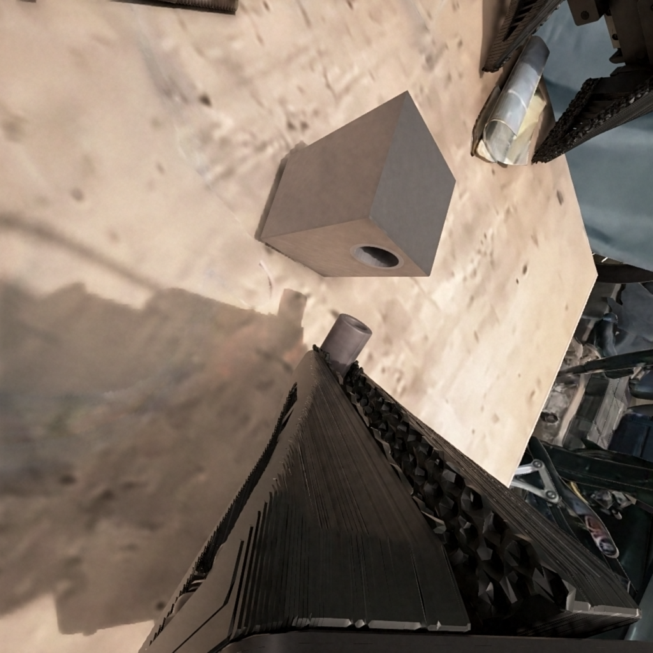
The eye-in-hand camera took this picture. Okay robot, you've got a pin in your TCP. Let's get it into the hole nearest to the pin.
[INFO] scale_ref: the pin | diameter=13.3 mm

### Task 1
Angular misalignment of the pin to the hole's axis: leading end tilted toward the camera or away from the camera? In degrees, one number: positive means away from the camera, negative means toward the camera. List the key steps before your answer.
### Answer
If it were straight, the pin would be seen about 81° from end-on
It's seen about 103° from end-on
Its rear end leans 103 - 81 = 22° away from the camera, so its leading end points toward the camera
Answer: -22
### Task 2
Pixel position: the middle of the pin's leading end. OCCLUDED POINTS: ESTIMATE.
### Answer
x=356, y=323
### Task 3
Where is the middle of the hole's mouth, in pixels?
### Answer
x=376, y=257
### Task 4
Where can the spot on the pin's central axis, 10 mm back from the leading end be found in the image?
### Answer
x=342, y=346
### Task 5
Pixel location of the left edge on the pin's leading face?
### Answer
x=340, y=313
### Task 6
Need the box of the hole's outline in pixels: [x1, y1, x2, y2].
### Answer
[354, 246, 398, 267]
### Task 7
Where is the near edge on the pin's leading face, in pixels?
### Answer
x=353, y=326
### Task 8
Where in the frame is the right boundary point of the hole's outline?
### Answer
x=398, y=263
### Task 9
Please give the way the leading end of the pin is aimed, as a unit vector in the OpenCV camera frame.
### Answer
[0.48, -0.82, -0.30]
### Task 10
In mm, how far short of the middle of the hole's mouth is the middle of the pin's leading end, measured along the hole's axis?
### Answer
24.7 mm
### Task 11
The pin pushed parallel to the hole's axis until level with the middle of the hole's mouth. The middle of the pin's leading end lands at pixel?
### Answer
x=376, y=257
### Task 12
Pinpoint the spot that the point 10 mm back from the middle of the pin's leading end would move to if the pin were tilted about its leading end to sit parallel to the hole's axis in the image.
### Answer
x=348, y=350
